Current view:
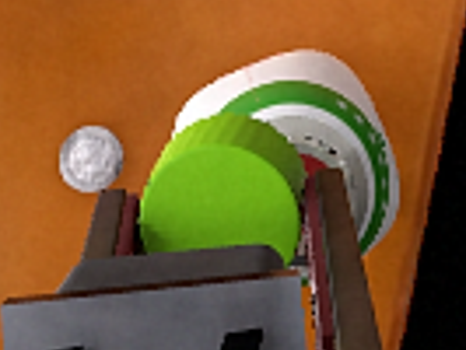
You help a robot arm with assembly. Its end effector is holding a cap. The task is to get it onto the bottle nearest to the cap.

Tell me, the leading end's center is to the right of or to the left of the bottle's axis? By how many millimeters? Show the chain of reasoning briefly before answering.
Leading end at (231,188), bottle at (296,203)
Gap along the axis ≈ 8.3 mm
Pushed straight on, it lands at (232,183)
Its miss has a component of 63.8 px to the left
Scale that way ≈ 4.74 px/mm
Offset = 63.8 / 4.74 = 13.5 mm
So: Left, 13.5 mm
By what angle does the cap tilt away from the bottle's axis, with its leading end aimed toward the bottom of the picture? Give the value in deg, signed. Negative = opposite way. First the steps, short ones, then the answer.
Leading end at (231,188)
10 mm back along its center line: (224,209)
If it were straight, that would be at (229,196)
The difference has a component of 14.0 px toward the bottom of the picture
At about 5.49 px/mm, that's 14.0 / 5.49 = 2.6 mm
Its tail end leans asin(2.6 / 10) = 15° that way, so its leading end points toward the top of the picture
So: -15
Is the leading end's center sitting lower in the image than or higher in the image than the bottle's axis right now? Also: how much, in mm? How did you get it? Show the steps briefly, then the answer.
Leading end at (231,188), bottle at (296,203)
Gap along the axis ≈ 8.3 mm
Pushed straight on, it lands at (232,183)
Its miss has a component of 21.0 px toward the top of the picture
Scale that way ≈ 4.96 px/mm
Offset = 21.0 / 4.96 = 4.2 mm
So: Higher, 4.2 mm
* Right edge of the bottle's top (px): (355,203)
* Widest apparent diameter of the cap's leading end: 157 px
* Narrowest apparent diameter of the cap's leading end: 149 px
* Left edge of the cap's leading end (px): (154,185)
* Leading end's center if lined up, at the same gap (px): (297,210)
